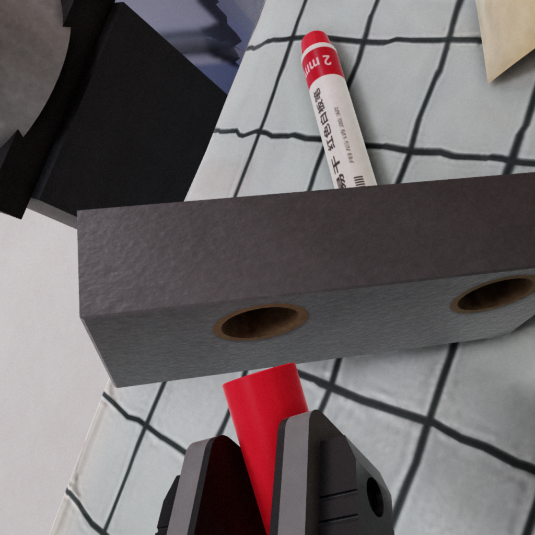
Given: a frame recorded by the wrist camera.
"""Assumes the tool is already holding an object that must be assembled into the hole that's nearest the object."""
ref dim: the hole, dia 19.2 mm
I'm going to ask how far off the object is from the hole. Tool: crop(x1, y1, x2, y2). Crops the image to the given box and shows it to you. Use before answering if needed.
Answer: crop(120, 220, 360, 460)
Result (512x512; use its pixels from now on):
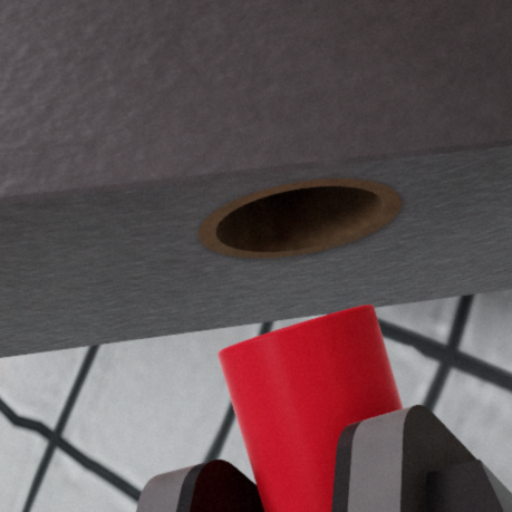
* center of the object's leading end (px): (295, 327)
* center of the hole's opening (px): (300, 220)
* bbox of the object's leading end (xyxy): [217, 303, 372, 351]
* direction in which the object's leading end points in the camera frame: [-0.29, -0.93, 0.21]
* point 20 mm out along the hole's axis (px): (331, 396)
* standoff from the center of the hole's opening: 14.8 mm
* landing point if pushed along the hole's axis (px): (272, 191)
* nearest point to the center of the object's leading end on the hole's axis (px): (322, 349)
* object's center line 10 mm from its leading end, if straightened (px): (311, 428)

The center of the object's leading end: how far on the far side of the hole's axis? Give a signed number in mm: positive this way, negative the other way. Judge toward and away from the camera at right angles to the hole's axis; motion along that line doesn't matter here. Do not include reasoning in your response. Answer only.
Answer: -10.2

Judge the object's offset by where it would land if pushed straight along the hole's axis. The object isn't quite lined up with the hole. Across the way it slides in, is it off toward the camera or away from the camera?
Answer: toward

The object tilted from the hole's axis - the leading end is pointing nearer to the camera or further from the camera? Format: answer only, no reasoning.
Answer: nearer

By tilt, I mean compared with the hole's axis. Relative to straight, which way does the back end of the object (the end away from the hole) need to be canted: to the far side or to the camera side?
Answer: Camera side

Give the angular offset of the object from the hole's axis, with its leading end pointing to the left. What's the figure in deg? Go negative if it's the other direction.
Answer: +7
